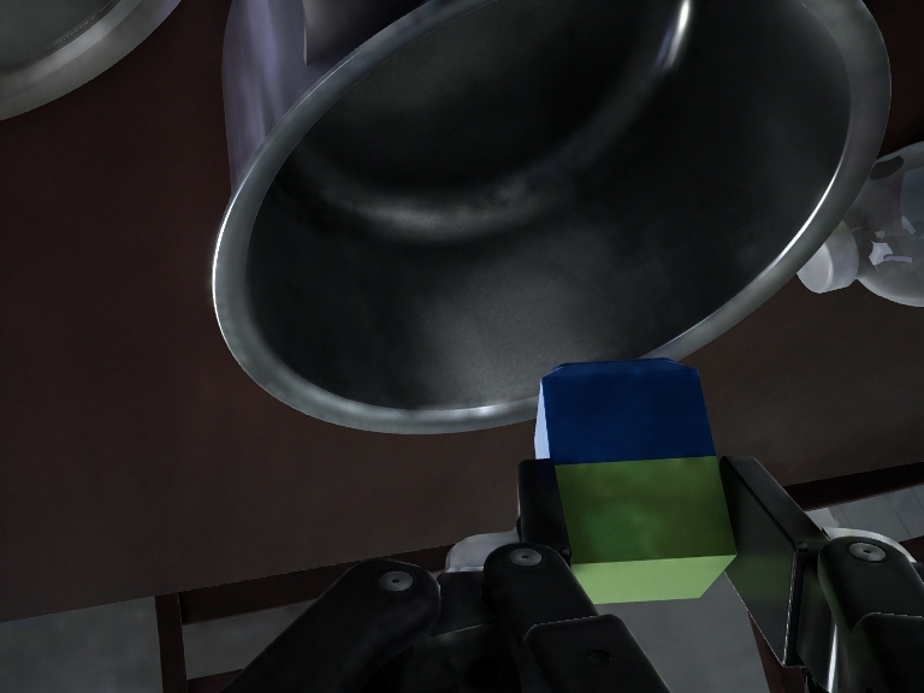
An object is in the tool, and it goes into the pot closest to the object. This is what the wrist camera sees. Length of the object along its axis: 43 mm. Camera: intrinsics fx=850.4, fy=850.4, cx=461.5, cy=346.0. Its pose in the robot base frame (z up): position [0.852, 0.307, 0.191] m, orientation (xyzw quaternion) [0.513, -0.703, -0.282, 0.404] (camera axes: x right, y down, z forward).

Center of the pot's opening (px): (557, 252)
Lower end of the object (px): (607, 388)
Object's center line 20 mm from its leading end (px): (620, 472)
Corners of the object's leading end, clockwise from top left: (549, 361), (681, 354), (658, 411), (542, 418)
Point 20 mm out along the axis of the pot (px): (588, 322)
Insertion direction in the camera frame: [-0.28, -0.81, 0.52]
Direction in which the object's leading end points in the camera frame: [-0.05, -0.86, 0.50]
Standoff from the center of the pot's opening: 31.0 mm
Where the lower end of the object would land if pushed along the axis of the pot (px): (560, 280)

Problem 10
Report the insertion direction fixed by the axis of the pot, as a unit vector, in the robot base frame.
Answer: [0.00, 0.00, -1.00]

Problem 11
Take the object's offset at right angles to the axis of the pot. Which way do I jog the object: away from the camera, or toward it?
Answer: toward

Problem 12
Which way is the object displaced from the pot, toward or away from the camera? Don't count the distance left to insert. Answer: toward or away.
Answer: away

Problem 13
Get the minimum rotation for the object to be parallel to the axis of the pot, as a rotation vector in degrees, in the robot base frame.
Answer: [14, 0, 0]

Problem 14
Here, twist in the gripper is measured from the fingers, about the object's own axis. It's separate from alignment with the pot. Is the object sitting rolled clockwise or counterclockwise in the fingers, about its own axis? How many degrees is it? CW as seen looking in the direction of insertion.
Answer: 1° counterclockwise

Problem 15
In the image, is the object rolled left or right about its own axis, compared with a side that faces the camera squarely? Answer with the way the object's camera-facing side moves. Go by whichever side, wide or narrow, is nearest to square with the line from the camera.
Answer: Right

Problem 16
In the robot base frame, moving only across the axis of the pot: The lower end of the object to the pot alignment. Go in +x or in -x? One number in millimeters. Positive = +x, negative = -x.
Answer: 11.3

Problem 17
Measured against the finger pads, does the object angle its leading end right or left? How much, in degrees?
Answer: 2° left
